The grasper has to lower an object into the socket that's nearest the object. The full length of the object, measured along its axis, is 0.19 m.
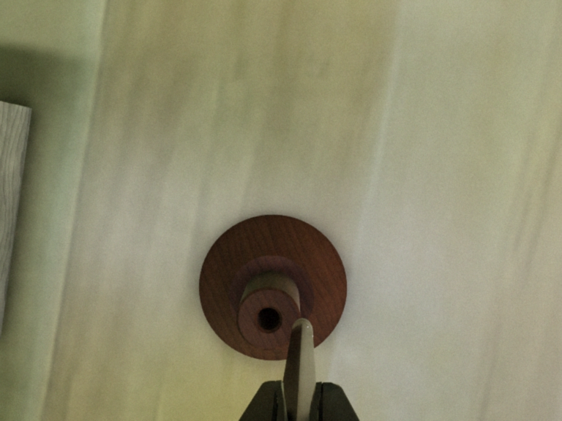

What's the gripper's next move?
Swing the object's tail end 8° away from the camera, pivoting on its leading end. Move the object 1.33 cm left and 0.23 cm away from the camera. Then push it straight in.
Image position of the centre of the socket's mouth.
x=268, y=319
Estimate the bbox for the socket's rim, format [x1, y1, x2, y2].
[255, 306, 280, 332]
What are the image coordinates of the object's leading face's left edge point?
x=293, y=326
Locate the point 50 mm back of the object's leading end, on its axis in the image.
x=301, y=353
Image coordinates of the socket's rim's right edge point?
x=281, y=320
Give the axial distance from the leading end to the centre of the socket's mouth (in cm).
1.65 cm
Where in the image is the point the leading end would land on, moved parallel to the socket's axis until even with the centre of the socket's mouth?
x=301, y=315
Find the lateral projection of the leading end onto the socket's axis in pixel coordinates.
x=266, y=331
